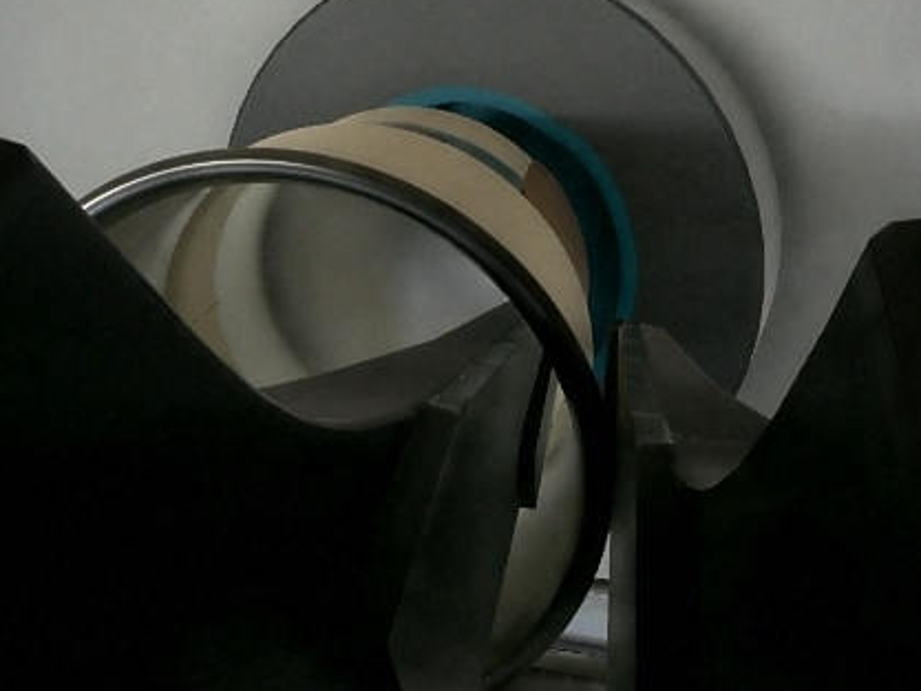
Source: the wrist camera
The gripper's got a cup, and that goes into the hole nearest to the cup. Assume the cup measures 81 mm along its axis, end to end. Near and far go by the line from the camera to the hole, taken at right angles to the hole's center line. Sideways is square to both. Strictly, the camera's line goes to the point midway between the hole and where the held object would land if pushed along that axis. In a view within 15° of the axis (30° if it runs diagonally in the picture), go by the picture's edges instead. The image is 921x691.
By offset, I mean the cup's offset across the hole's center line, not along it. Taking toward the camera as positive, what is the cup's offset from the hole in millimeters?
-2.5 mm
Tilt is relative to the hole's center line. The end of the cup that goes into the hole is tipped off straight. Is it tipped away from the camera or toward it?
away
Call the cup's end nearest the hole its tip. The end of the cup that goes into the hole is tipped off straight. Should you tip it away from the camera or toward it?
toward
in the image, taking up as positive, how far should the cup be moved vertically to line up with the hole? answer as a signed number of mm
-2.9 mm
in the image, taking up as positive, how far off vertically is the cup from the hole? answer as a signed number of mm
+2.9 mm
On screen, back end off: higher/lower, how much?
Lower, 11°
